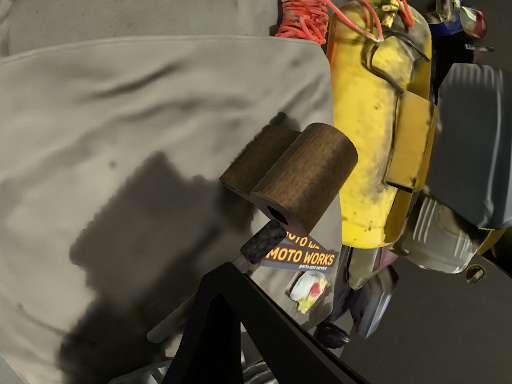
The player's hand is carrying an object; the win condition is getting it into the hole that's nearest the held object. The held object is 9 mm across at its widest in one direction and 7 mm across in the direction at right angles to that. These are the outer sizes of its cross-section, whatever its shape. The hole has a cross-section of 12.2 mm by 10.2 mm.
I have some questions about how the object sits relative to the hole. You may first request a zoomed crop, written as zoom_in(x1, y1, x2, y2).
zoom_in(240, 200, 340, 300)
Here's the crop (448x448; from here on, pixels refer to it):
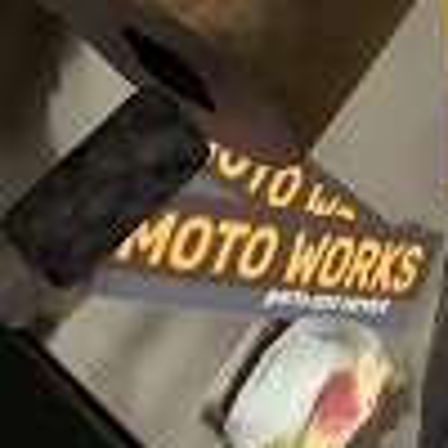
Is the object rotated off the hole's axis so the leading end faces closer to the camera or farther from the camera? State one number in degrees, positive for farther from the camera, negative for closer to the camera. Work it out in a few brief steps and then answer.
If it were straight, the object would be seen about 77° from end-on
It's seen about 85° from end-on
Its tail end leans 85 - 77 = 8° farther from the camera, so its leading end points closer to the camera
Answer: -8
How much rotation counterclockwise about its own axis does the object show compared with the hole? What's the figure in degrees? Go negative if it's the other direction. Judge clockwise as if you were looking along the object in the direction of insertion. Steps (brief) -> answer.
Across its leading end, its midline runs from [164, 95] to [207, 134]
Matched to the hole, that would run from [163, 93] to [208, 136]
So it's rolled about 6° counterclockwise
Answer: 6
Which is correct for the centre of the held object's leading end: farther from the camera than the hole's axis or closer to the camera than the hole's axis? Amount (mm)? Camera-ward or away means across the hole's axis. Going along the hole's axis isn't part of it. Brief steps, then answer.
Leading end at [185, 114], hole at [169, 70]
Gap along the axis ≈ 4.9 mm
Pushed straight in, it lands at [216, 74]
Its miss has a component of 25.8 px closer to the camera
Scale that way ≈ 2.69 px/mm
Offset = 25.8 / 2.69 = 9.6 mm
Answer: Closer, 9.6 mm
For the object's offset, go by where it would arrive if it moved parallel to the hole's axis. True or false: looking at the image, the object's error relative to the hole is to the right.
True
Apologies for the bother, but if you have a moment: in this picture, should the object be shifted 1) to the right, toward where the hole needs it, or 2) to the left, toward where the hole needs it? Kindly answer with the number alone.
2
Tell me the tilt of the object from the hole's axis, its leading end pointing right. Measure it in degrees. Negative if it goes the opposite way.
8
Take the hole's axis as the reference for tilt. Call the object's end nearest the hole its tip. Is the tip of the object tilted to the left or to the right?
The tip is tilted to the right.
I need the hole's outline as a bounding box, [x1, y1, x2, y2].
[121, 25, 216, 113]
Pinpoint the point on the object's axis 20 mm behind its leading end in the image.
[27, 262]
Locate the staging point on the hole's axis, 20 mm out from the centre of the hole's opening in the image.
[45, 223]
